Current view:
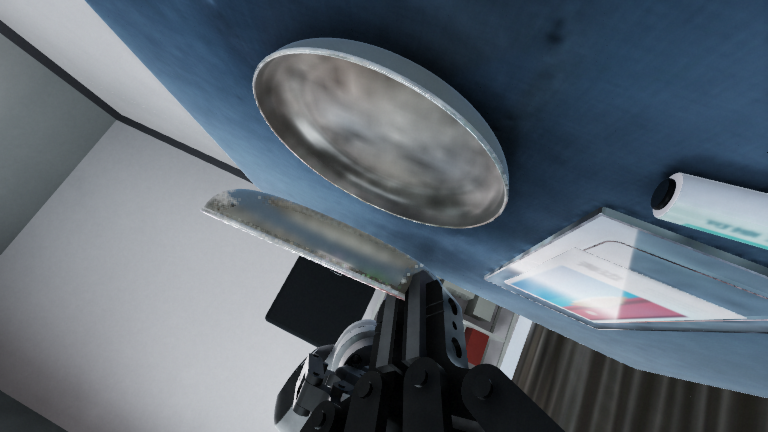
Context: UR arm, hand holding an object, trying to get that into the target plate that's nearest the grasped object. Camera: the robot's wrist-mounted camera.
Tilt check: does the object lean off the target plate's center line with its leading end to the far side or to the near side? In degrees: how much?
Near side, 4 degrees
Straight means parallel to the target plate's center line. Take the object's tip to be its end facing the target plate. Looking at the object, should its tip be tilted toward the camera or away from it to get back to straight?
away
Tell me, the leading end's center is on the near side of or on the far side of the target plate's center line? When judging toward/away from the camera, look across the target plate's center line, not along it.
Far side
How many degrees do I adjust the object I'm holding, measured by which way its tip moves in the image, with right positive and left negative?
3°
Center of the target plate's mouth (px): [374, 164]
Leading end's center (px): [341, 235]
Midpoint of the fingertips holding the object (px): [418, 302]
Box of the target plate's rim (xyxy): [255, 54, 503, 226]
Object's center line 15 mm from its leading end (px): [330, 259]
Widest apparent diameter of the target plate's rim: 277 px
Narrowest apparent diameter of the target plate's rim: 122 px
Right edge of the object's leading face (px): [429, 274]
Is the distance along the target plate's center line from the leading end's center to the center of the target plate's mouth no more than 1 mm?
No
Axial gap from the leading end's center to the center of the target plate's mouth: 36.8 mm
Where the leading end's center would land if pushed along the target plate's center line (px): [370, 180]
